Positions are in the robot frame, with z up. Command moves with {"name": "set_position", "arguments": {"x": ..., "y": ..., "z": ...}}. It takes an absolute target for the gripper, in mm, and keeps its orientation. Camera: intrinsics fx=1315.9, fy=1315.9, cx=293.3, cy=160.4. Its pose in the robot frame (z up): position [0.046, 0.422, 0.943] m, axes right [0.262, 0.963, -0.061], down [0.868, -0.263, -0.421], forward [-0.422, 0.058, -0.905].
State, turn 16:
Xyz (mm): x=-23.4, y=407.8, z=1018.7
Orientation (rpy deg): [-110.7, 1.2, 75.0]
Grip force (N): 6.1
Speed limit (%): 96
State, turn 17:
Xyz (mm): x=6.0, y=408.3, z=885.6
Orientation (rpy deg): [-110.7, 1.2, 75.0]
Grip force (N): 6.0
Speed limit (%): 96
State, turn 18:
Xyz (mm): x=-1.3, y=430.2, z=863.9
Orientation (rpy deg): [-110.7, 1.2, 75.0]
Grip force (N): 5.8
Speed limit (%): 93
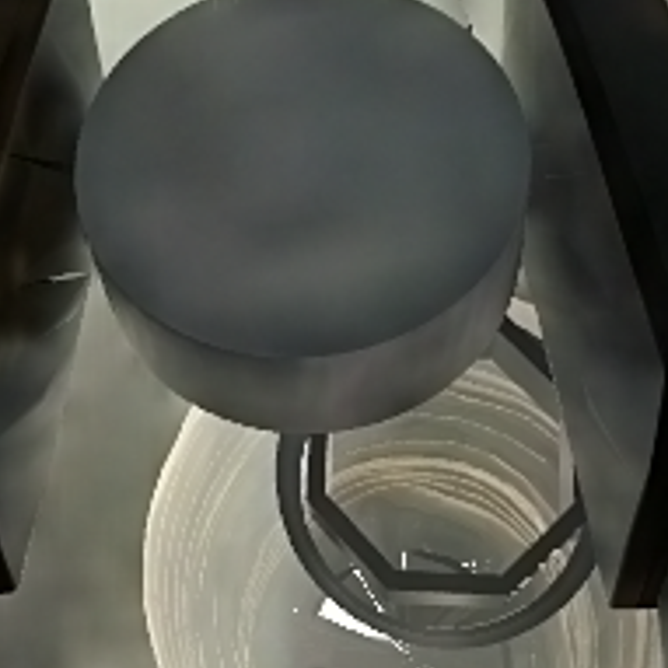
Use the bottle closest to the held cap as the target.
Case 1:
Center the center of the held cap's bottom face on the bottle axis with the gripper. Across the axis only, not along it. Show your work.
Now at x=-1.3, y=430.2, z=863.9
Move by x=12.4, y=6.4, z=0.0
x: -1.3 + 12.4 = 11.1
y: 430.2 + 6.4 = 436.6
z: 863.9 + 0.0 = 863.9
Answer: {"name": "set_position", "arguments": {"x": 11.1, "y": 436.6, "z": 863.9}}

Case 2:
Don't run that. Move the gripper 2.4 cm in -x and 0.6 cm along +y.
{"name": "set_position", "arguments": {"x": -25.3, "y": 436.2, "z": 863.9}}
